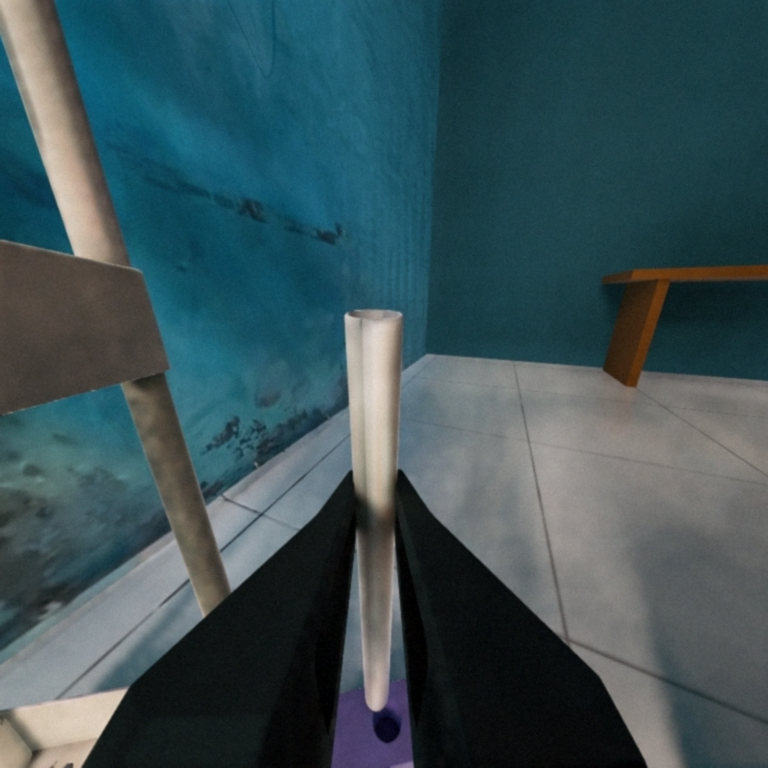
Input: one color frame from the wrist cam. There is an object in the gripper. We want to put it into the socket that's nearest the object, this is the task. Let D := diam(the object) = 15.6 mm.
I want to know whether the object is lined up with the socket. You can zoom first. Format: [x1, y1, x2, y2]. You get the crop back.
[290, 618, 440, 768]
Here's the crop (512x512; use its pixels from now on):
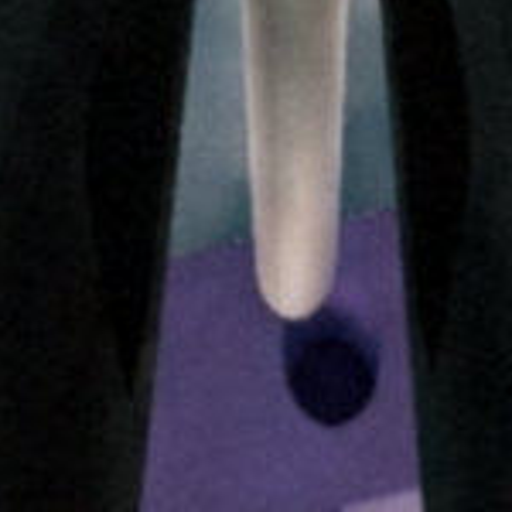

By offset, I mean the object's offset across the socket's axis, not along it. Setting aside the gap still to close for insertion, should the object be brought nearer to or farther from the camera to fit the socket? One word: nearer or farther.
nearer

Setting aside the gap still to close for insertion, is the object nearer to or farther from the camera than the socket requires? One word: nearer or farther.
farther

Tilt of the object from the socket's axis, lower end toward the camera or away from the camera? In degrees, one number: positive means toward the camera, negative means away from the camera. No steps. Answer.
-6

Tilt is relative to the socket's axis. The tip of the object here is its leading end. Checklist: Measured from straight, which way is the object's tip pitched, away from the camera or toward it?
The tip is pitched 6° away from the camera.

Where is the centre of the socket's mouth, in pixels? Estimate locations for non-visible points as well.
(331, 345)

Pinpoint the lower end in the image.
(296, 256)

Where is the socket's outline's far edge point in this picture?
(330, 272)

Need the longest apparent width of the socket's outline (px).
154 px

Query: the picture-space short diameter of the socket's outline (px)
99 px

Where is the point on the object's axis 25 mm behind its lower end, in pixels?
(295, 200)

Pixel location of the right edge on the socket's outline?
(381, 344)

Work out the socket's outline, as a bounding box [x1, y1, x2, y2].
[281, 272, 381, 426]

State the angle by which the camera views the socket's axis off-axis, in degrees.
19 deg

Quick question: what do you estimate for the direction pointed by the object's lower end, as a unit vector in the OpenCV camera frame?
[-0.01, 0.91, 0.42]

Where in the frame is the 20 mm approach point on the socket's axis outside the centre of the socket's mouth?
(331, 289)

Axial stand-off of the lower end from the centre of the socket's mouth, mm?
24.9 mm

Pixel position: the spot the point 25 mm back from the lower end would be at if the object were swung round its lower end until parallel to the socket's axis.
(294, 178)

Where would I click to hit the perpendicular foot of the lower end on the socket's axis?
(331, 275)

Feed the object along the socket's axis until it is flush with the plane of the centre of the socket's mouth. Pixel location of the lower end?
(297, 327)
